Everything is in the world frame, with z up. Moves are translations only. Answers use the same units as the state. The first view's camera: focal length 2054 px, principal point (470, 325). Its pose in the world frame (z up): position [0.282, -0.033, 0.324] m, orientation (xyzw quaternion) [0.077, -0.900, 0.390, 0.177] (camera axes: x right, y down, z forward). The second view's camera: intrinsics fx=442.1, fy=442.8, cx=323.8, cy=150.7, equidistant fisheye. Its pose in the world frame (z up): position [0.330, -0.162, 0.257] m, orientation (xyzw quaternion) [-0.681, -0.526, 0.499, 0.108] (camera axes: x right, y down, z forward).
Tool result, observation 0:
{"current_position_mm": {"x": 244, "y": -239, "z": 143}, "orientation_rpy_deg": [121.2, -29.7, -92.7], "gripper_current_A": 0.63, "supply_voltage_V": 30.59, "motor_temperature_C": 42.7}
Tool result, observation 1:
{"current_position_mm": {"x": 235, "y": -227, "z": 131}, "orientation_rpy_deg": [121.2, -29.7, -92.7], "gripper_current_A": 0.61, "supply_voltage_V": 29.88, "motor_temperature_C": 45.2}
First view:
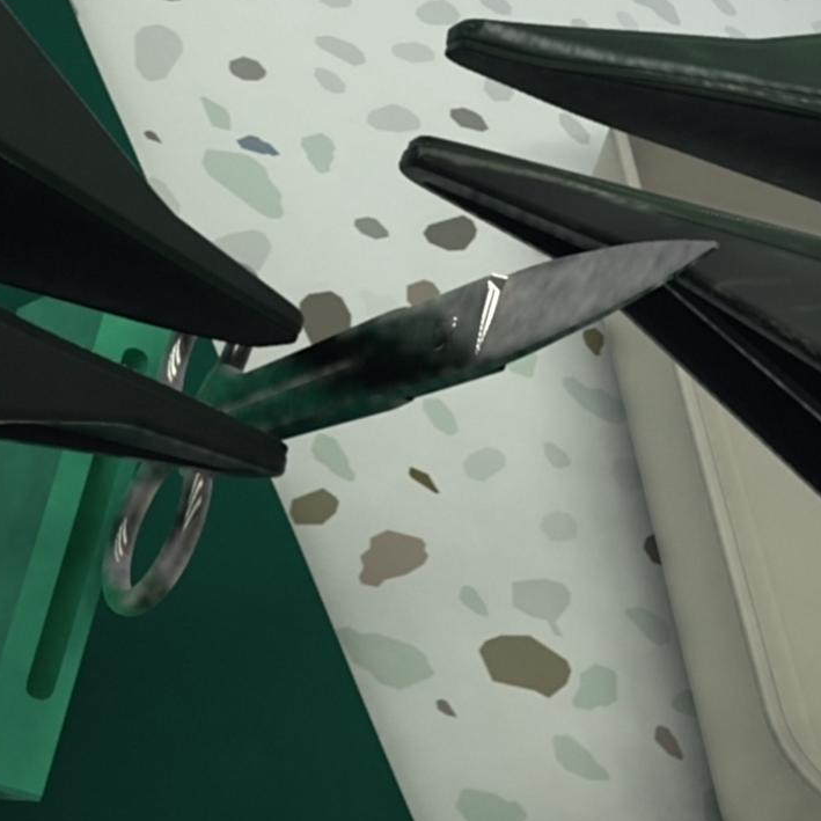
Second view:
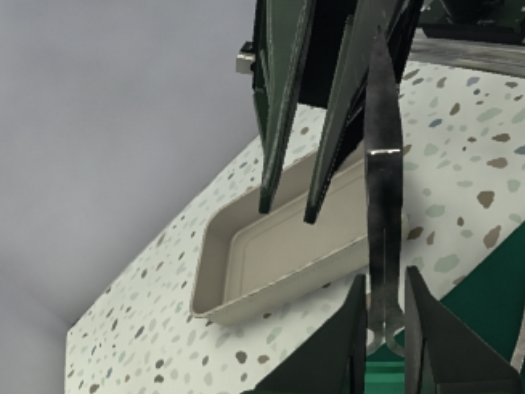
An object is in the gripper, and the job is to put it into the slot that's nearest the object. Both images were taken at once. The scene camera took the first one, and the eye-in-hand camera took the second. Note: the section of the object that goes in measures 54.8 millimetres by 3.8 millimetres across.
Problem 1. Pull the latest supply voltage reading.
29.88 V
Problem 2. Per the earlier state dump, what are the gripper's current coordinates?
{"x": 235, "y": -227, "z": 131}
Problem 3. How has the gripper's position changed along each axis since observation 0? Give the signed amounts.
{"x": -9, "y": 12, "z": -12}
